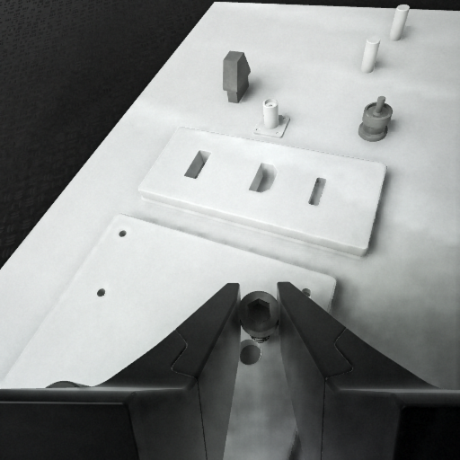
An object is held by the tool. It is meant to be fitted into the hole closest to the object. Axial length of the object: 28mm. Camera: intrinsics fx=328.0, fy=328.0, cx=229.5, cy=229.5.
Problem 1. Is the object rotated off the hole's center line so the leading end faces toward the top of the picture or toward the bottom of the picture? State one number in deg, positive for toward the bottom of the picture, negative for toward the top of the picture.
-2.2

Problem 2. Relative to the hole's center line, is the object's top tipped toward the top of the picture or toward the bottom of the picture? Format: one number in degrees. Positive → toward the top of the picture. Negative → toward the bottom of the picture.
-2.2

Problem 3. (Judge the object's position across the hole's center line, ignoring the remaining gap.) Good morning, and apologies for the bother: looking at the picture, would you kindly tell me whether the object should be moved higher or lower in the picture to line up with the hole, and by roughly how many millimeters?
Lower, by 7 mm

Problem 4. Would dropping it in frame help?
Yes

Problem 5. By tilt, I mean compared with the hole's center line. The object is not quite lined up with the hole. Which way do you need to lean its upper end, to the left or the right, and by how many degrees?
To the left, 3.4°

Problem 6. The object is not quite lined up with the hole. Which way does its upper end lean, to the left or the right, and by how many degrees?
To the right, 3.4°
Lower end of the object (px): (259, 331)
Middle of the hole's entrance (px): (248, 351)
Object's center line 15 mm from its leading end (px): (259, 321)
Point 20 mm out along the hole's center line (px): (242, 338)
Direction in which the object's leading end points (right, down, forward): [0.09, 0.50, 0.86]

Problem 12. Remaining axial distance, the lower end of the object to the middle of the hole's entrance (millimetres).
Hard to tell from nearly end-on: roughly 0 to 10 mm. A side view would settle it.
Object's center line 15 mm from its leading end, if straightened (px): (256, 320)
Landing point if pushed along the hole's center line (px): (260, 332)
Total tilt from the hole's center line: 4.0°
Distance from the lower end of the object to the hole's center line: 8 mm
